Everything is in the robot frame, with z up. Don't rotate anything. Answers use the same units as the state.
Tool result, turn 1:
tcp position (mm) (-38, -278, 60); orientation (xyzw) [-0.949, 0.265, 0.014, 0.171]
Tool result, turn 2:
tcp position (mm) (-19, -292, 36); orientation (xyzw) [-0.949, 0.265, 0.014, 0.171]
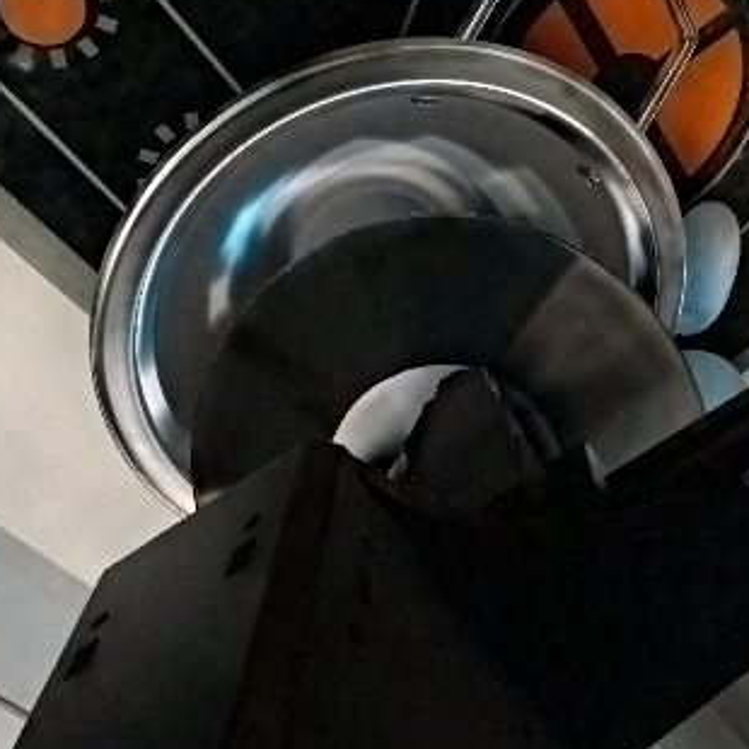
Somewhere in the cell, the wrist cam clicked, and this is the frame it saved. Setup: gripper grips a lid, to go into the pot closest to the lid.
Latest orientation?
[-0.949, 0.265, 0.014, 0.171]
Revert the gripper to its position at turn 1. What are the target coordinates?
(-38, -278, 60)
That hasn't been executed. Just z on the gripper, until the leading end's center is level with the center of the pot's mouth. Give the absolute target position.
(-19, -292, 12)
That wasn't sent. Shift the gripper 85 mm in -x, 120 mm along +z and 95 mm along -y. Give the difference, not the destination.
(-85, -95, 120)
